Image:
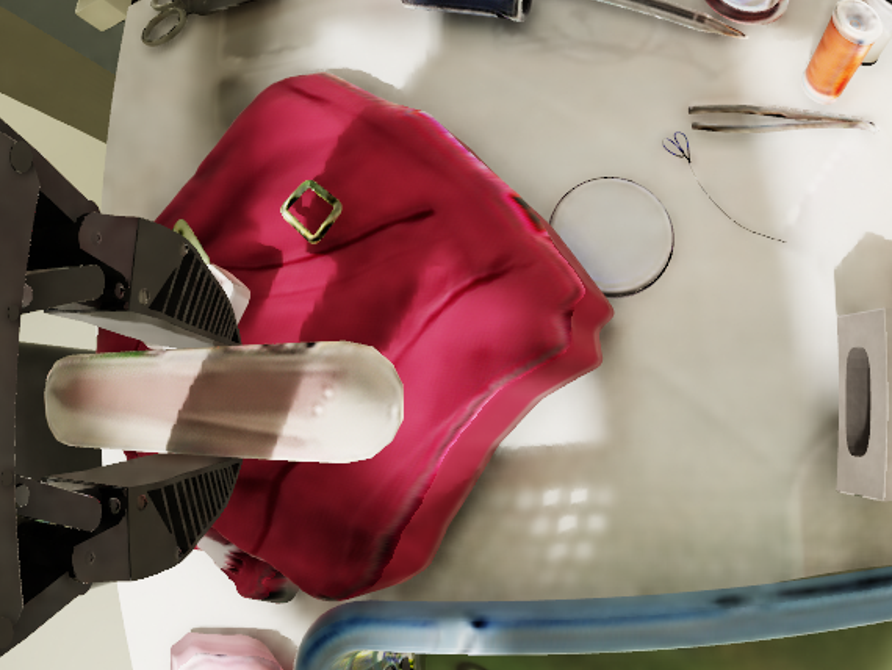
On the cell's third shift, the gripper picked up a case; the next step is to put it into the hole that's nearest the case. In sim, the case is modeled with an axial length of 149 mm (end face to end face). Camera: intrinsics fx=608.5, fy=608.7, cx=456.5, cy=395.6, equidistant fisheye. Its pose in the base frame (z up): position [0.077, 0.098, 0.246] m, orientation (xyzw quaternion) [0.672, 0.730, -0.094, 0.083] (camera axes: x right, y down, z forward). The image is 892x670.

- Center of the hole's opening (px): [858, 401]
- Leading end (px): [401, 402]
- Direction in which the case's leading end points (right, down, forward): [0.97, 0.00, -0.25]
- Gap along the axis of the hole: 150 mm
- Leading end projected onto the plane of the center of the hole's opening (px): [853, 400]
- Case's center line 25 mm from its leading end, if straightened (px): [308, 402]
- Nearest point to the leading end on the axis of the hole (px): [401, 404]
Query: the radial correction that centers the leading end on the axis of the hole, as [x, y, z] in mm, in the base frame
[0.5, 0.8, 2.1]
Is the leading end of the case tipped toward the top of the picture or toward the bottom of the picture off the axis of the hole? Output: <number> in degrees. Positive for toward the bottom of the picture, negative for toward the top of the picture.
0
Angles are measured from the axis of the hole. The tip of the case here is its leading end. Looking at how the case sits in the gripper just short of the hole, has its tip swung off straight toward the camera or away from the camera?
Its tip has swung 20° toward the camera.
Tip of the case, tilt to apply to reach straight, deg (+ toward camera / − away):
-20°
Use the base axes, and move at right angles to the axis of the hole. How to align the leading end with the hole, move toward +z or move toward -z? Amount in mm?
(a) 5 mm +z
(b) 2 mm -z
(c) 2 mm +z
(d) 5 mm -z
c
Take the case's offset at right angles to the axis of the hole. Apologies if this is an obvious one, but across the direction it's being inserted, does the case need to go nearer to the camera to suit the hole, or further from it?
nearer
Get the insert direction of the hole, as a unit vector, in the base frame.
[-0.08, 0.94, -0.34]
